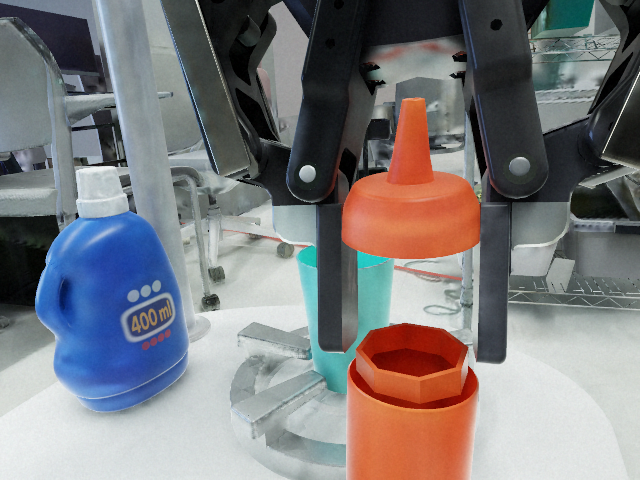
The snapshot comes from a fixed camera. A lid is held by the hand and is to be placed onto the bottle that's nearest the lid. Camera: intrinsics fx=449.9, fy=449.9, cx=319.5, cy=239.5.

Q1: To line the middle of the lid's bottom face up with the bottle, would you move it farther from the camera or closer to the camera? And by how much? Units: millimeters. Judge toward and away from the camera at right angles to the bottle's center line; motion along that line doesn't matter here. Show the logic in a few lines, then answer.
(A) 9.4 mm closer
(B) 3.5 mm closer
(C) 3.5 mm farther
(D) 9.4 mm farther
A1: Bottom at (409, 231), bottle at (411, 348)
Gap along the axis ≈ 31.1 mm
Pushed straight on, it lands at (409, 341)
Its miss has a component of 6.6 px farther from the camera
Scale that way ≈ 1.88 px/mm
Offset = 6.6 / 1.88 = 3.5 mm
Answer: B
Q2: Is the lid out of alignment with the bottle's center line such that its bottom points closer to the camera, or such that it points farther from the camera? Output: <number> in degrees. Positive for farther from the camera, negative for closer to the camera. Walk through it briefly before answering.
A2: If it were straight, the lid would be seen about 74° from end-on
It's seen about 68° from end-on
Its tail end leans 74 - 68 = 6° closer to the camera, so its bottom points farther from the camera
Answer: 6
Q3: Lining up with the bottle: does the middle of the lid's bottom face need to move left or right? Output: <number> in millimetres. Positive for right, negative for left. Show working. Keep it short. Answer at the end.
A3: Bottom at (409, 231), bottle at (411, 348)
Gap along the axis ≈ 31.1 mm
Pushed straight on, it lands at (409, 341)
Its miss has a component of 1.7 px left
Scale that way ≈ 3.79 px/mm
Offset = 1.7 / 3.79 = 0.4 mm
Answer: 0.4
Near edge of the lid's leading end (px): (409, 262)
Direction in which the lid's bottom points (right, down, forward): [0.09, 0.92, 0.38]
